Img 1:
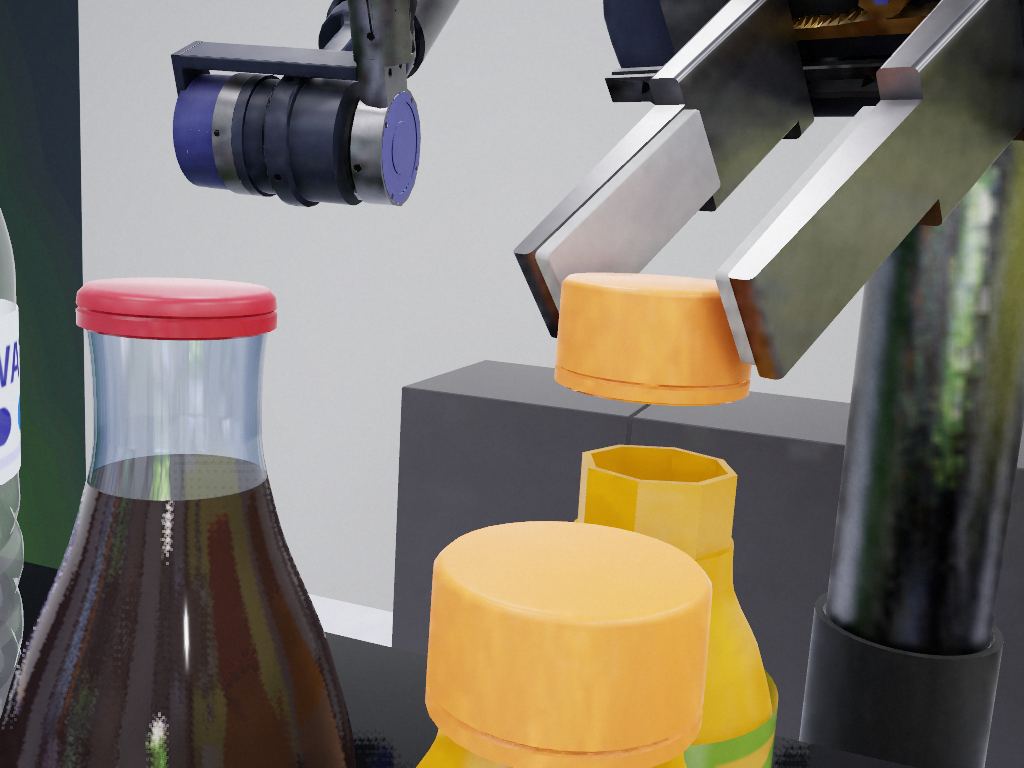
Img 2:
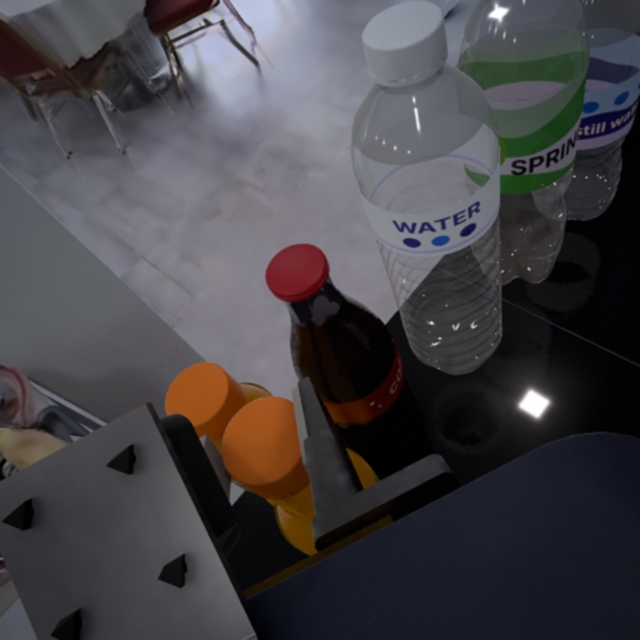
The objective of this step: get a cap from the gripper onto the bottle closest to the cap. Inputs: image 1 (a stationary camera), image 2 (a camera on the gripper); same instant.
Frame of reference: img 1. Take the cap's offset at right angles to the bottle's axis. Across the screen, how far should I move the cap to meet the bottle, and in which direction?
2.3 mm to the right
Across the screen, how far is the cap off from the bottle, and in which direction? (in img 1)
2.3 mm to the left
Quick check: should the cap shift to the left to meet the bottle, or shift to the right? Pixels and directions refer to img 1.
It should shift to the right.
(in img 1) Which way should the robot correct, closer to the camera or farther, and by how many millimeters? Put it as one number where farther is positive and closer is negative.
+2.1 mm
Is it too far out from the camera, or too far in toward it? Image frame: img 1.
Too far in toward the camera, 2.1 mm.
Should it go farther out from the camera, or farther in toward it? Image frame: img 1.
Farther out from the camera, 2.1 mm.
